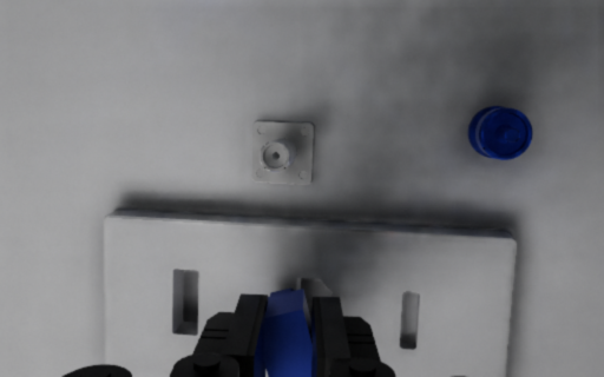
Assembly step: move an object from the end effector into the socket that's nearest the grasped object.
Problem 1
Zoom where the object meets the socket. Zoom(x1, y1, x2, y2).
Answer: zoom(230, 247, 360, 377)
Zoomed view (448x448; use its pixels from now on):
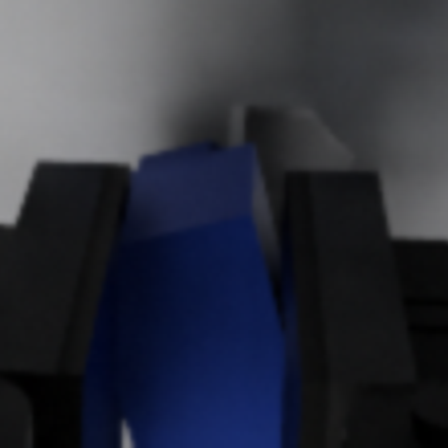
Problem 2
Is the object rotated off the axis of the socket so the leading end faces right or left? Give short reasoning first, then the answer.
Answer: Leading end at (211, 239)
20 mm back along its center line: (205, 337)
If it were straight, that would be at (177, 332)
The difference has a component of 27.7 px right
At about 13.86 px/mm, that's 27.7 / 13.86 = 2.0 mm
Its tail end leans asin(2.0 / 20) = 6° that way, so its leading end points left
=> left
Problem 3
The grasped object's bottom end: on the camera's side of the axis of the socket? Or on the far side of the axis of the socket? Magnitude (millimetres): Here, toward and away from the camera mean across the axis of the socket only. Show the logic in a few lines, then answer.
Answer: Leading end at (211, 239), socket at (288, 219)
Gap along the axis ≈ 2.2 mm
Pushed straight in, it lands at (215, 230)
Its miss has a component of 34.2 px away from the camera
Scale that way ≈ 11.62 px/mm
Offset = 34.2 / 11.62 = 2.9 mm
=> far side, 2.9 mm
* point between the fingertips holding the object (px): (200, 332)
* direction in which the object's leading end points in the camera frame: [0.01, -0.14, 0.99]
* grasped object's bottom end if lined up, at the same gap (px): (286, 227)
